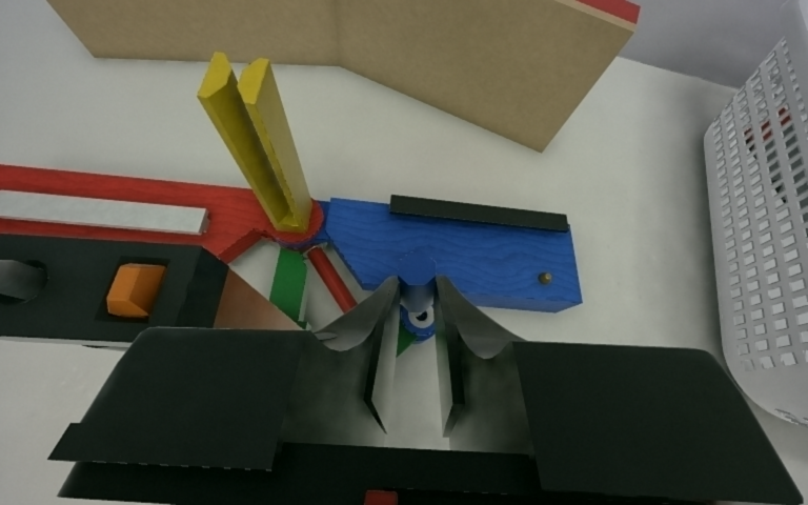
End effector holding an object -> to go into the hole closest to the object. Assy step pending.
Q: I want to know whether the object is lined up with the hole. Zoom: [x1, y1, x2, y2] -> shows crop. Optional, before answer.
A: [350, 250, 460, 360]
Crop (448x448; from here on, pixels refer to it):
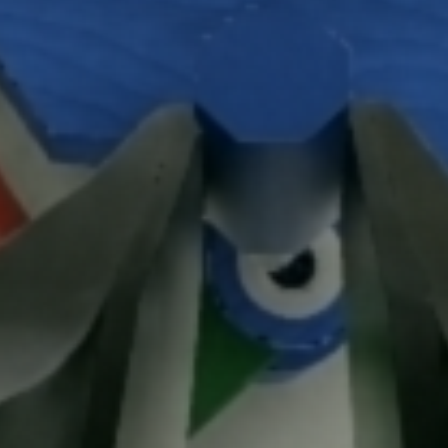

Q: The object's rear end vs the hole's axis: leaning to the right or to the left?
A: Left

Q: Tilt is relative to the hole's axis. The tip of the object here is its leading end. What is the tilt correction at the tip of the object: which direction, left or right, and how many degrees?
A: Left, 8°

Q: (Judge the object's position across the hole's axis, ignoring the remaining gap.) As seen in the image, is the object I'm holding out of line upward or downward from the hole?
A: downward

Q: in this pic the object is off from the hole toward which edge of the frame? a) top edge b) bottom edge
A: b

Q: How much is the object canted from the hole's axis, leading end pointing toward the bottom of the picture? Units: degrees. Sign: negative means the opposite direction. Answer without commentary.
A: 10

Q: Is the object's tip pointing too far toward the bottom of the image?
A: Yes

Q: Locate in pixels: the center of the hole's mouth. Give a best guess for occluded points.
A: [291, 262]

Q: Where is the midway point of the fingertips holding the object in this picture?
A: [272, 71]

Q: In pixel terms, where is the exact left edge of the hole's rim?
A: [262, 261]

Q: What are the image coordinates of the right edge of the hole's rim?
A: [320, 262]

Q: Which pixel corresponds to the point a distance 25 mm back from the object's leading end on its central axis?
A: [271, 185]

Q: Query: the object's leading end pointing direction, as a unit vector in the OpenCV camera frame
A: [0.03, 0.54, 0.84]

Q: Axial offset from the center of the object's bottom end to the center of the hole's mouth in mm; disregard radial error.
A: Can't tell exactly from nearly end-on: about 0 to 17 mm. A side view would help.

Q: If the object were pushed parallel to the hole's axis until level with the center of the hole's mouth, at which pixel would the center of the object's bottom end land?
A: [260, 277]

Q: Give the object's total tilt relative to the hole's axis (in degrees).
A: 13
